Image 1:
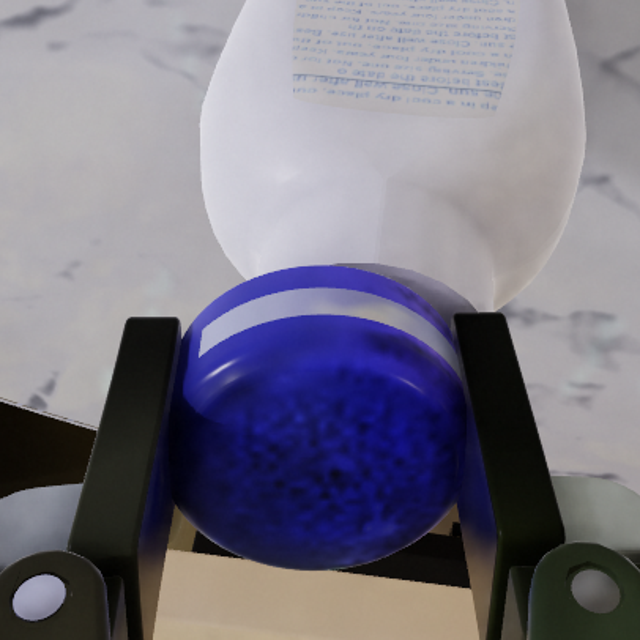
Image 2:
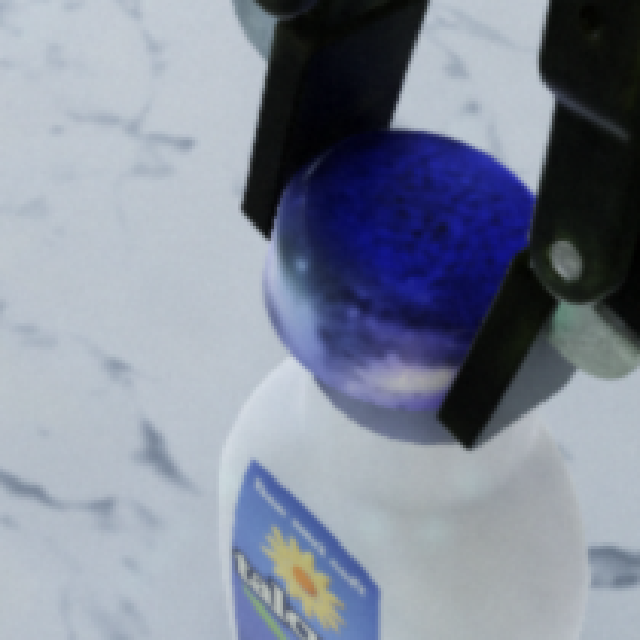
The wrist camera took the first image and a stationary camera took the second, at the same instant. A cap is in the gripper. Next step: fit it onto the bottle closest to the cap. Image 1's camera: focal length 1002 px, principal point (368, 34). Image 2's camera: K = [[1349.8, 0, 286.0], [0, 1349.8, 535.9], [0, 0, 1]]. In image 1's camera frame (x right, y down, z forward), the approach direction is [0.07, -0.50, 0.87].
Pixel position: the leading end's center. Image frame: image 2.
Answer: (397, 299)

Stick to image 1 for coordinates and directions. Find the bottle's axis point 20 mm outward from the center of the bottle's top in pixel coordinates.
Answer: (355, 483)

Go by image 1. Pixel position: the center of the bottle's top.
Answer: (367, 359)

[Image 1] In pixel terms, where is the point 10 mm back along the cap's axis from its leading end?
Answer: (317, 435)

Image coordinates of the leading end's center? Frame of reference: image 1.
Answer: (317, 380)

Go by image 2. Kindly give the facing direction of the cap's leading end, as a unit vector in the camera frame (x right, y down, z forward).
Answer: [-0.16, 0.47, 0.86]

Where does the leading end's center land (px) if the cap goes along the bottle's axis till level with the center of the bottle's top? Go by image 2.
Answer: (395, 317)

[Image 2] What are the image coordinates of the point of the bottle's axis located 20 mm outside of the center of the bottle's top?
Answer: (442, 249)

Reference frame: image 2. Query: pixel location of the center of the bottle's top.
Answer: (428, 342)

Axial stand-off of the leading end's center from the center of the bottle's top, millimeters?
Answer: 4.0 mm

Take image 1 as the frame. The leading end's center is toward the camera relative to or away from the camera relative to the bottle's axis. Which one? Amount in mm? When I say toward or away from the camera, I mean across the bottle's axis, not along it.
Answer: Away, 0.9 mm

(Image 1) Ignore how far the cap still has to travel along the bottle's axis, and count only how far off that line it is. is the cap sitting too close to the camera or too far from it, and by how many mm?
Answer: too far from the camera, 0.9 mm

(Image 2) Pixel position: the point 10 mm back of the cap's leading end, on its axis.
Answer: (414, 254)

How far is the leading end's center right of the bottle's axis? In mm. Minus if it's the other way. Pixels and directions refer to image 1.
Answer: -6.7

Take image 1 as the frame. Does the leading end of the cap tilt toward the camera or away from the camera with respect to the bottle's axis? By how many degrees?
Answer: Away, 7°

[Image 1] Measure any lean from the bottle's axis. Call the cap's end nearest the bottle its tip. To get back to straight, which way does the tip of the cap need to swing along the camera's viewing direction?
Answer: Toward the camera

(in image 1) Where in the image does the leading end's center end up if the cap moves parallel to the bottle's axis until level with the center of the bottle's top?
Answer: (320, 358)

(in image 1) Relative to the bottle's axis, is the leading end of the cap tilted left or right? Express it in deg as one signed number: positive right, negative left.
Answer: -6
